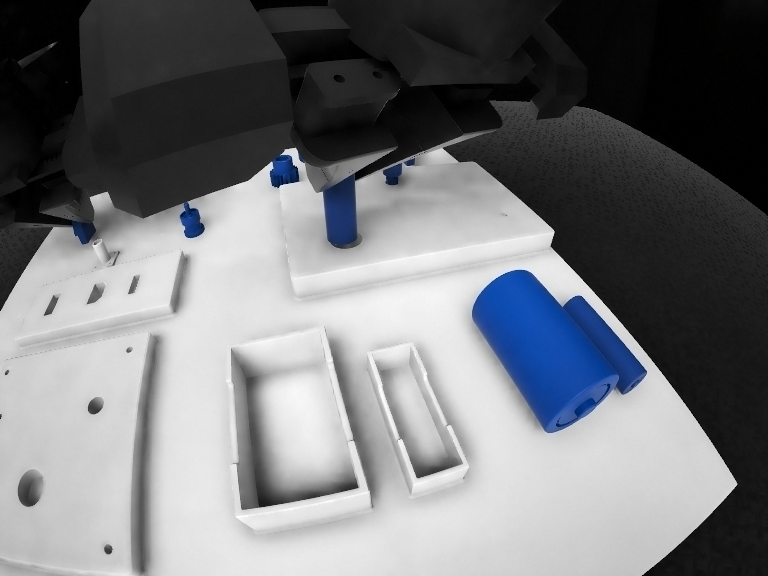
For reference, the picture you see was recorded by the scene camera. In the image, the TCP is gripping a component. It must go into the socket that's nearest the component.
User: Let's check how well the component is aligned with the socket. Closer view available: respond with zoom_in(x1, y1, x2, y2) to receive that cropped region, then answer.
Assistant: zoom_in(290, 170, 390, 270)
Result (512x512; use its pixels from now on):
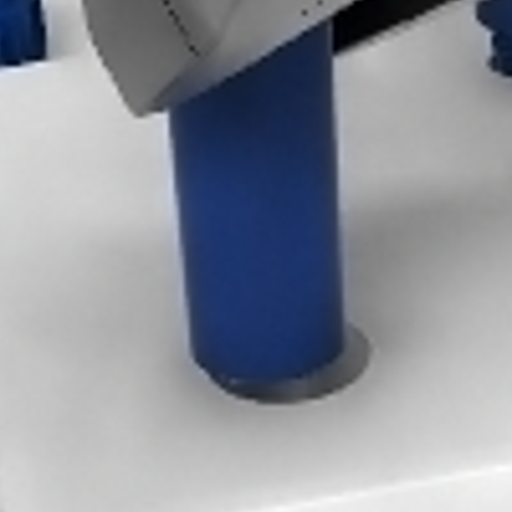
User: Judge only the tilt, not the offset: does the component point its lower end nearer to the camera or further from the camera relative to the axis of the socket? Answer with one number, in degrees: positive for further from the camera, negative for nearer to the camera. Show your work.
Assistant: Lower end at (268, 346)
20 mm back along its center line: (255, 167)
If it were straight, that would be at (254, 174)
The difference has a component of 6.9 px further from the camera
At about 4.93 px/mm, that's 6.9 / 4.93 = 1.4 mm
Its tail end leans asin(1.4 / 20) = 4° that way, so its lower end points nearer to the camera
So: -4
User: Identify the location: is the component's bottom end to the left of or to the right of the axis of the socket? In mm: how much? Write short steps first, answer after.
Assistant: Lower end at (268, 346), socket at (288, 354)
Gap along the axis ≈ 1.1 mm
Pushed straight in, it lands at (269, 355)
Its miss has a component of 18.7 px to the left
Scale that way ≈ 9.8 px/mm
Offset = 18.7 / 9.8 = 1.9 mm
So: Left, 1.9 mm
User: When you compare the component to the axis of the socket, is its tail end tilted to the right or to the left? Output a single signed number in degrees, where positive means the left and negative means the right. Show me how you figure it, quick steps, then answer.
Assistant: Lower end at (268, 346)
20 mm back along its center line: (255, 167)
If it were straight, that would be at (254, 174)
The difference has a component of 1.2 px to the right
At about 10.42 px/mm, that's 1.2 / 10.42 = 0.1 mm
Its tail end leans asin(0.1 / 20) = 0° that way
So: 0
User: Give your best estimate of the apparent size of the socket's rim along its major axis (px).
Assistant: 164 px
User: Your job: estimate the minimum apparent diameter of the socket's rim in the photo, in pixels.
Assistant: 91 px
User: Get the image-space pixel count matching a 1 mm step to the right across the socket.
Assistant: 9.8
